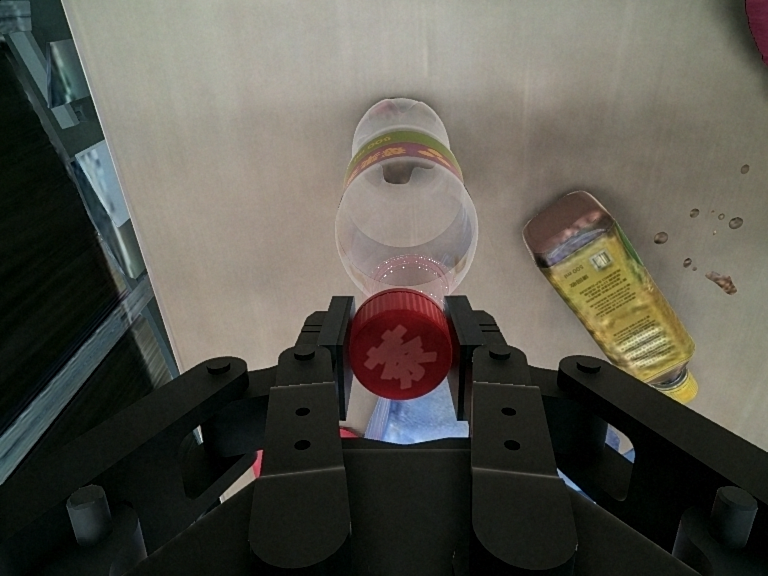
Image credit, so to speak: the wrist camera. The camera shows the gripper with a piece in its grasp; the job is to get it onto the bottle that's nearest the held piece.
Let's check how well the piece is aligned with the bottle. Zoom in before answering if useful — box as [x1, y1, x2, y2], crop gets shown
[280, 210, 490, 420]
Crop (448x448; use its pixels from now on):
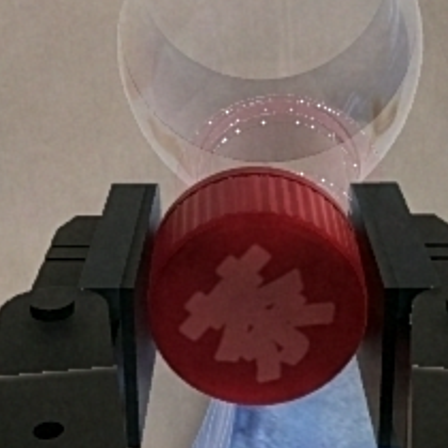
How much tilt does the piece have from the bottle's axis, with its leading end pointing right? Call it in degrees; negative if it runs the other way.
-1
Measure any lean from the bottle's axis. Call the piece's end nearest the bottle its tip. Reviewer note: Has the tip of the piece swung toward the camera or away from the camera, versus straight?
The tip has swung 9° away from the camera.
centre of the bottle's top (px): [282, 242]
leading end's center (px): [254, 260]
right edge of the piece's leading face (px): [358, 256]
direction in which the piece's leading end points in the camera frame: [0.01, -0.37, 0.93]
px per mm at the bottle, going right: 6.8
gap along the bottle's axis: 4.6 mm
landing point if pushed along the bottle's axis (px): [254, 242]
